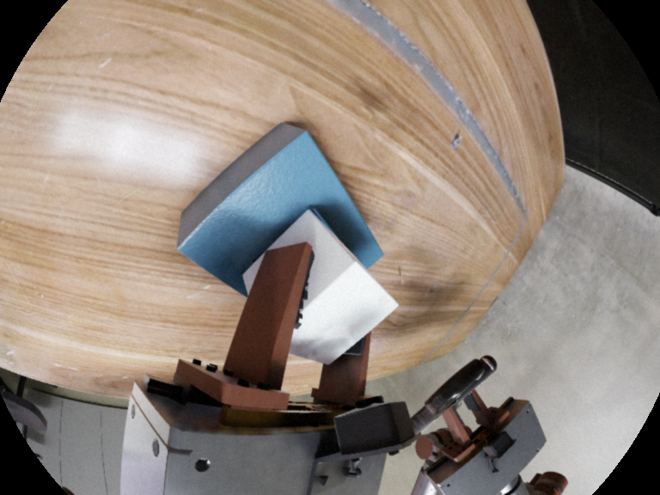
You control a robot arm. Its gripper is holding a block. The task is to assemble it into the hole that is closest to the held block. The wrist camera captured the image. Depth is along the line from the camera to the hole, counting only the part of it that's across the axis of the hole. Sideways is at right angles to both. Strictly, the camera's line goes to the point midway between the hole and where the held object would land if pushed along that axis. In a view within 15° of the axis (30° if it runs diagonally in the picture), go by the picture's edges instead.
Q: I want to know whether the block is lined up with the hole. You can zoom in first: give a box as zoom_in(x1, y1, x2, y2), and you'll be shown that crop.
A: zoom_in(210, 120, 420, 330)
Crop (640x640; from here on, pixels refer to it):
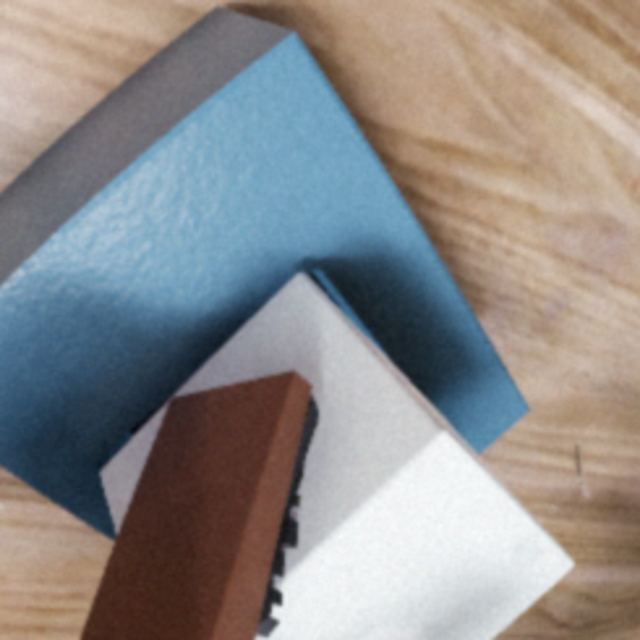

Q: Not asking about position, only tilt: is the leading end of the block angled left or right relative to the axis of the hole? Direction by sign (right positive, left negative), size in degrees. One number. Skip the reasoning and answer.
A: 0

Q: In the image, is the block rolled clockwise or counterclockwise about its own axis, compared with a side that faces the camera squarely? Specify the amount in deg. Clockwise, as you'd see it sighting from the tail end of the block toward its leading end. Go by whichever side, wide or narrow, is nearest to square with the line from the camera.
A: 16° counterclockwise

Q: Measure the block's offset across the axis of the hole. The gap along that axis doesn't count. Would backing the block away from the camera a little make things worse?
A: No

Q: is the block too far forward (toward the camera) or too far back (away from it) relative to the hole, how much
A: too far forward, 4.3 mm

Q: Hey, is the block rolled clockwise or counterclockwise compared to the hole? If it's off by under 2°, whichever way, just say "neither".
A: Counterclockwise

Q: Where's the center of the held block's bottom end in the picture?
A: (280, 439)

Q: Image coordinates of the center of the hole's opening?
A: (281, 443)

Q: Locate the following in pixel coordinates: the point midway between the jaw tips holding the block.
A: (352, 484)

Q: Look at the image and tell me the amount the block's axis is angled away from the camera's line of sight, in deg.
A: 42

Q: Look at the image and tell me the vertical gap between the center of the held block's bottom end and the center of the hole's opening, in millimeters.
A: 3.3

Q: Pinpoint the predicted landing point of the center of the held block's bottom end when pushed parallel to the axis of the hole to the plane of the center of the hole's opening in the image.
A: (274, 430)

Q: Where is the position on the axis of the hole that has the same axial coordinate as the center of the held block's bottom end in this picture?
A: (287, 453)

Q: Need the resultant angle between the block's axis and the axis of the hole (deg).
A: 1
